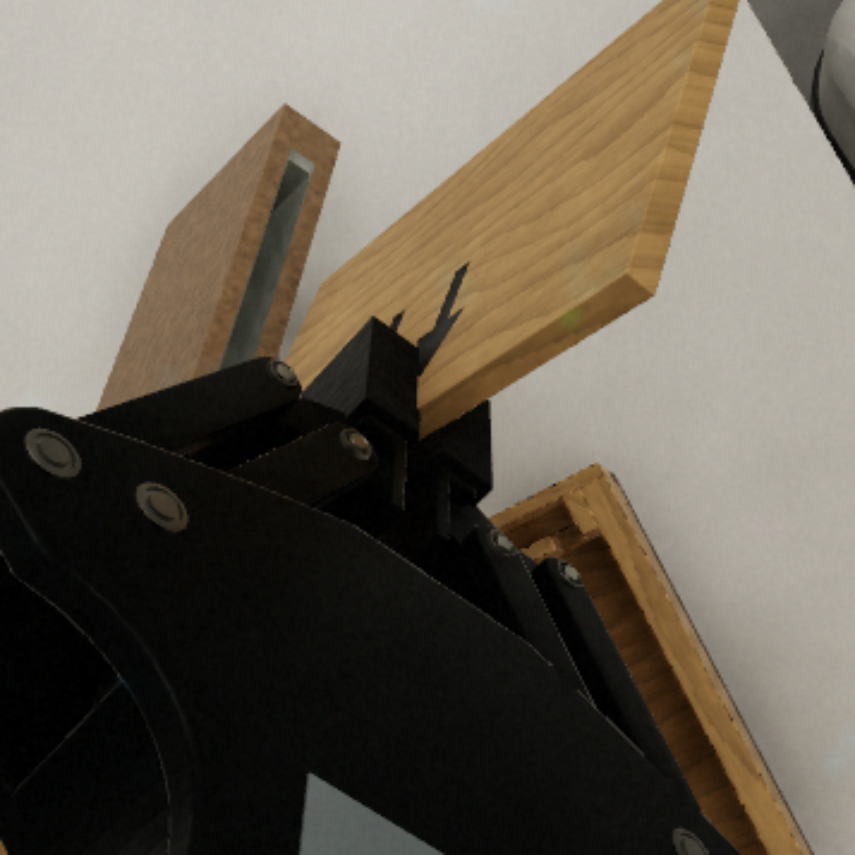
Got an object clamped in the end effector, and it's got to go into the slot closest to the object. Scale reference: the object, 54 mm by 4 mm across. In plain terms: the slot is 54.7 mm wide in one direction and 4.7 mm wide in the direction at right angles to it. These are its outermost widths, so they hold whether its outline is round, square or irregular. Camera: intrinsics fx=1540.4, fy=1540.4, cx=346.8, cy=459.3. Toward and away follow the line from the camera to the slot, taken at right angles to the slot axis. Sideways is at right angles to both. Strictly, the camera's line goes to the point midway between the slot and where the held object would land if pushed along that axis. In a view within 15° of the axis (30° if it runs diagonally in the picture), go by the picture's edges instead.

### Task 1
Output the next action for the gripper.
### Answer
Swing the object's back end 6° to the far side, pivoting on its leading end. Twist it 5° counterclockwise, as seen from its back end. Shift the object 1.75 cm toward the top of the picture and 2.47 cm to the far side. Then guide it straight in.
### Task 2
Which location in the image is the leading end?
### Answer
(273, 415)
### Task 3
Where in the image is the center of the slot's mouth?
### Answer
(264, 276)
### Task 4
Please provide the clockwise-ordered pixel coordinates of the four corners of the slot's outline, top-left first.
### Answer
(288, 159), (310, 174), (237, 409), (212, 393)
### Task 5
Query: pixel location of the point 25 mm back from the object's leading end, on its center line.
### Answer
(363, 349)
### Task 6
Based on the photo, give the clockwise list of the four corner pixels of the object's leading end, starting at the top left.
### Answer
(320, 284), (339, 298), (220, 564), (197, 550)
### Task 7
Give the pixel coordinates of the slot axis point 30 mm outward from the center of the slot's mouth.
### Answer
(372, 177)
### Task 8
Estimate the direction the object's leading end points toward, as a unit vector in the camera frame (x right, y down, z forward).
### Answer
[-0.53, 0.34, 0.77]
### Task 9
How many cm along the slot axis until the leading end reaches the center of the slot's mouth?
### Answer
0.57 cm
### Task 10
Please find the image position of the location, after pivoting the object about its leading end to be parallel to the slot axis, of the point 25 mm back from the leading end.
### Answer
(370, 338)
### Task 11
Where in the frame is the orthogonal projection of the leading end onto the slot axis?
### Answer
(283, 258)
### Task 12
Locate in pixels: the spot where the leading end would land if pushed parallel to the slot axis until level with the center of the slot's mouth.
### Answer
(252, 431)
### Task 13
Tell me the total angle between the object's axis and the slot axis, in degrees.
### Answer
6°
